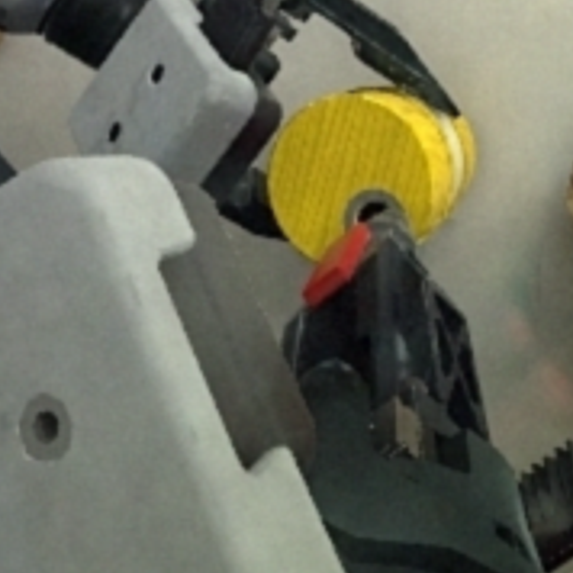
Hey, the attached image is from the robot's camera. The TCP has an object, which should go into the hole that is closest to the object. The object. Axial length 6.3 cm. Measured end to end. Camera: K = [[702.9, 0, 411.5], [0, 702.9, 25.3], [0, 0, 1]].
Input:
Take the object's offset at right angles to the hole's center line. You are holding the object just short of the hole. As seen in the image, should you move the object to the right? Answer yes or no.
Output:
No
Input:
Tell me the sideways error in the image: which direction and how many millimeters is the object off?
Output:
Right, 8 mm
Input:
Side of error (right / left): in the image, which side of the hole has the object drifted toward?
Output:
Right
